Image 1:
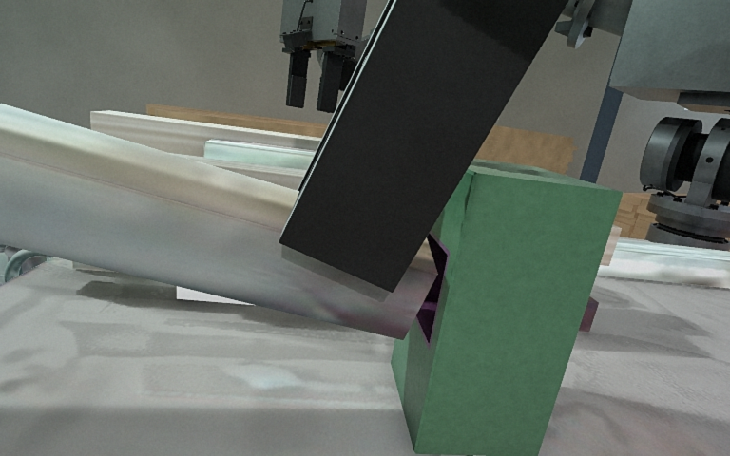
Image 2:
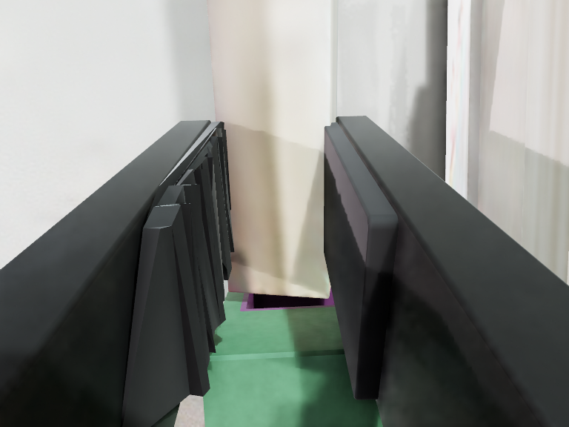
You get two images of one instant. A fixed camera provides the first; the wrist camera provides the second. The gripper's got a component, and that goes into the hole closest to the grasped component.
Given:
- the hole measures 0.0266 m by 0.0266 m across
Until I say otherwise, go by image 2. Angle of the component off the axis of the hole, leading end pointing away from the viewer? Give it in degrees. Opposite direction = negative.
10

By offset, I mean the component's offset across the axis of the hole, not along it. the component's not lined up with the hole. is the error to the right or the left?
to the left

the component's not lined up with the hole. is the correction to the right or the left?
to the right

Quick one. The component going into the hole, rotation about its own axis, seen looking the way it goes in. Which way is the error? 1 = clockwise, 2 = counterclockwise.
1

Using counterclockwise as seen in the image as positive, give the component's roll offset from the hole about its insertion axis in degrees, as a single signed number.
-13

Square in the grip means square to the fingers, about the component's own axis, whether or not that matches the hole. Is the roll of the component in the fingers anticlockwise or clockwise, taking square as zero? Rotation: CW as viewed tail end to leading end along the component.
Clockwise

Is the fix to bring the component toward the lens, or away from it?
Away from the lens, 0.8 mm.

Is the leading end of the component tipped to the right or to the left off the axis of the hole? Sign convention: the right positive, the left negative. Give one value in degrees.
-1

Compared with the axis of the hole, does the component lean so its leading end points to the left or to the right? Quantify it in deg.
1° left
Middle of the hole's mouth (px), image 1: [425, 280]
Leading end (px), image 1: [414, 281]
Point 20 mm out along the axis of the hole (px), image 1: [360, 274]
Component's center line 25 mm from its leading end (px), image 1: [331, 259]
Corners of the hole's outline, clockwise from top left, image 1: [423, 225], [447, 255], [428, 344], [409, 300]
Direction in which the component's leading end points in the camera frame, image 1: [0.95, 0.27, 0.18]
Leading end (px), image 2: [286, 273]
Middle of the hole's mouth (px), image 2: [299, 288]
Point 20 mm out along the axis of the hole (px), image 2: [297, 213]
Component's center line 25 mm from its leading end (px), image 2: [283, 179]
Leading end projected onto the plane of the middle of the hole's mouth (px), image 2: [287, 290]
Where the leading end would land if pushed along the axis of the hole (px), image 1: [429, 283]
